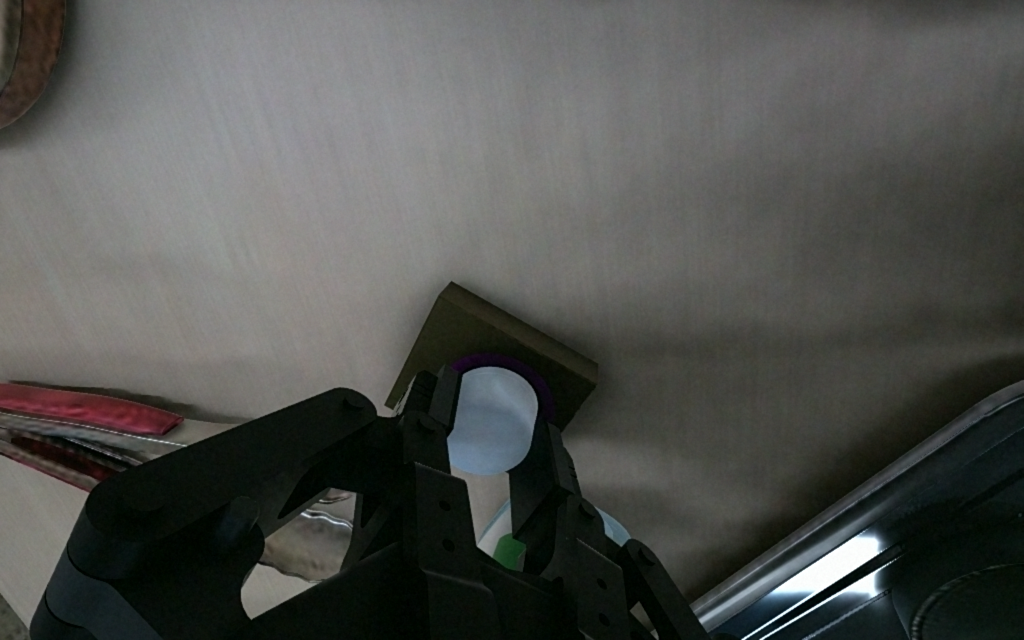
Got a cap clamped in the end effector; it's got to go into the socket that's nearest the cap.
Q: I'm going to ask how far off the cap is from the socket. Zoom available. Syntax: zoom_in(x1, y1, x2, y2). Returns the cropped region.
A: zoom_in(400, 290, 610, 500)
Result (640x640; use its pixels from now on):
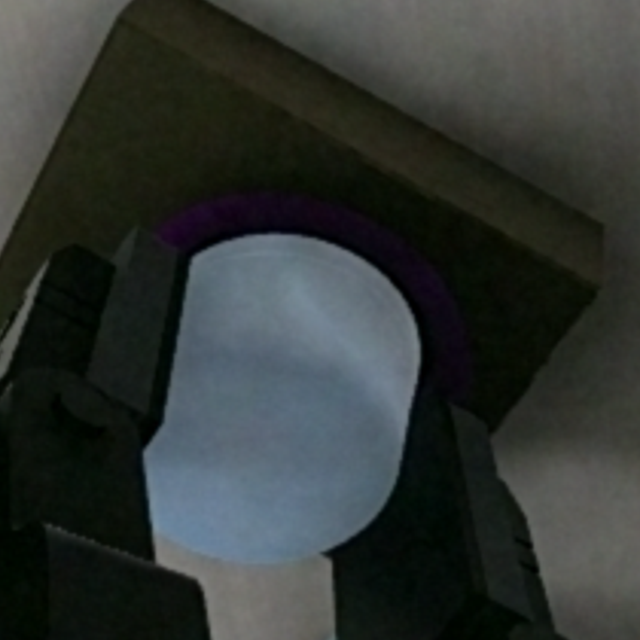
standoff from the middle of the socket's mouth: 5.3 mm
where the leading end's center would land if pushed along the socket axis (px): [291, 324]
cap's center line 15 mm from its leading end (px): [268, 433]
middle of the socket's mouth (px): [289, 353]
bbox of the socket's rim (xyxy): [149, 225, 435, 473]

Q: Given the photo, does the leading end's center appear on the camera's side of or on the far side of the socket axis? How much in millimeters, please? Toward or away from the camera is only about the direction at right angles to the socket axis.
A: 4.0 mm to the camera's side

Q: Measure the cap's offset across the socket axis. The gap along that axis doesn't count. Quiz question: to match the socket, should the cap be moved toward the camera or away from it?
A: Away from it
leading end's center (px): [282, 348]
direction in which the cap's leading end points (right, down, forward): [0.06, -0.46, 0.89]

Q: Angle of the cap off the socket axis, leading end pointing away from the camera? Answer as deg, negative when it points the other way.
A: -2

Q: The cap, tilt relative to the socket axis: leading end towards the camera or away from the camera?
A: towards

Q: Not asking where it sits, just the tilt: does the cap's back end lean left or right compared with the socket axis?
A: right

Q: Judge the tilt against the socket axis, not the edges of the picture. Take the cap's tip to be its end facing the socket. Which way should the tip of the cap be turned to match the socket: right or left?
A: Right
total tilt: 8°
